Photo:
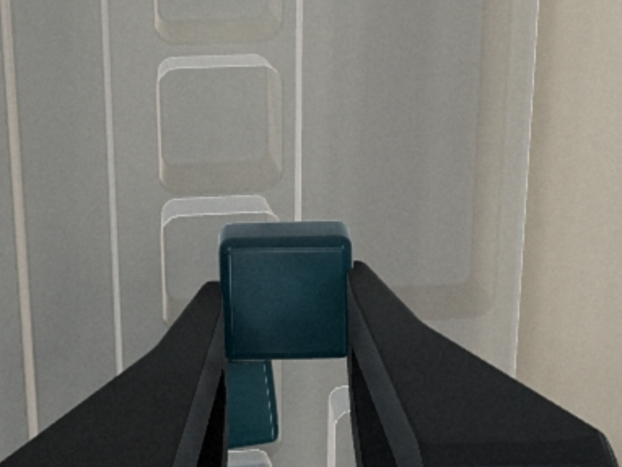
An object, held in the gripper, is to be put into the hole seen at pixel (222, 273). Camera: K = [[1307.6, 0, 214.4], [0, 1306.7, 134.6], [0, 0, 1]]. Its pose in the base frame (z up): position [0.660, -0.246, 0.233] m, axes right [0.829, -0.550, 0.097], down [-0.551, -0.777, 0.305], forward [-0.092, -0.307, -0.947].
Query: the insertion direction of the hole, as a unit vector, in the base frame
[0.00, 0.00, -1.00]
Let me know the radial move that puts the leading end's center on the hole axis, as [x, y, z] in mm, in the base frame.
[-12.5, -6.4, 0.0]
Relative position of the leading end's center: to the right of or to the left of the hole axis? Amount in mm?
right, 9.9 mm
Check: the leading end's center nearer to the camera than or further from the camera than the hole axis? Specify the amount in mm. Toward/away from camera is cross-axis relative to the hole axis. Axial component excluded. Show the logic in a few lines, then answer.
Leading end at (284, 277), hole at (222, 273)
Gap along the axis ≈ 30.2 mm
Pushed straight in, it lands at (260, 209)
Its miss has a component of 50.0 px nearer to the camera
Scale that way ≈ 5.05 px/mm
Offset = 50.0 / 5.05 = 9.9 mm
Answer: nearer, 9.9 mm
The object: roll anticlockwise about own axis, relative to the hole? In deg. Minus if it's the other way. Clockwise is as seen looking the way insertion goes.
1
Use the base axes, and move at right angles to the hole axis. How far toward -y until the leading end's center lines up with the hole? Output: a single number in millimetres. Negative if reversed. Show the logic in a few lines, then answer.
Move to the right ≈ -9.9 mm, along [0.95, -0.30, 0.00]
Move further from the camera ≈ 9.9 mm, along [-0.30, -0.95, 0.00]
y: -9.9 × -0.3 + 9.9 × -0.95 = -6.4 mm
Answer: 6.4
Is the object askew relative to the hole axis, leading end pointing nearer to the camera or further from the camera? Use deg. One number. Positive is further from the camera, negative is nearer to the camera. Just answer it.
3
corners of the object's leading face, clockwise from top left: (219, 219), (348, 216), (348, 334), (223, 336)
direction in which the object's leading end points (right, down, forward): [0.02, -0.29, 0.96]
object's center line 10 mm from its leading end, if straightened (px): (294, 304)
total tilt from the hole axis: 7 degrees
